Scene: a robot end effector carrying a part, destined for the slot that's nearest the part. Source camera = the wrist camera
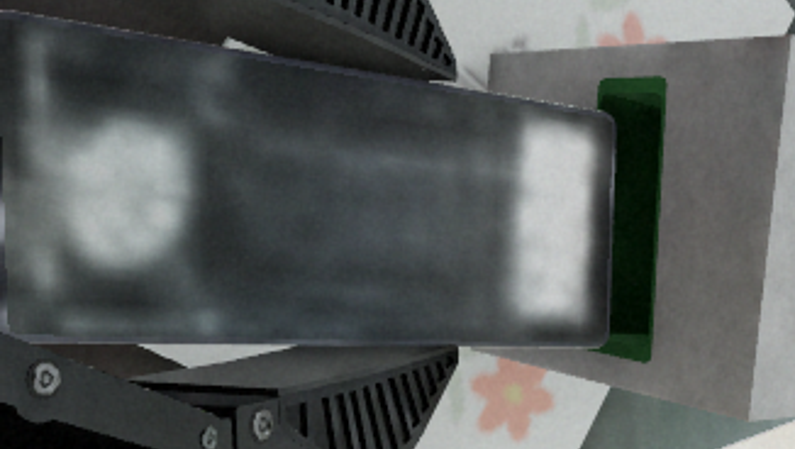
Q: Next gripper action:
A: Swing the part's tail end 16° towards the camera, pivoting on its leading end. Move the part 4 mm up in the image and 3 mm towards the camera. Then guide it straight in.

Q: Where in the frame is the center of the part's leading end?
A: (599, 231)

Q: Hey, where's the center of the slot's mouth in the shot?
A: (624, 219)

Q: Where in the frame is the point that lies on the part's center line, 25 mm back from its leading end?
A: (496, 222)

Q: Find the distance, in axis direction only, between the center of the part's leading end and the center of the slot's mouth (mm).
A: 4

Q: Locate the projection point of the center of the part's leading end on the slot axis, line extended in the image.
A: (610, 217)

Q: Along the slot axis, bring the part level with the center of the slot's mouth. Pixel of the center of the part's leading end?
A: (613, 233)
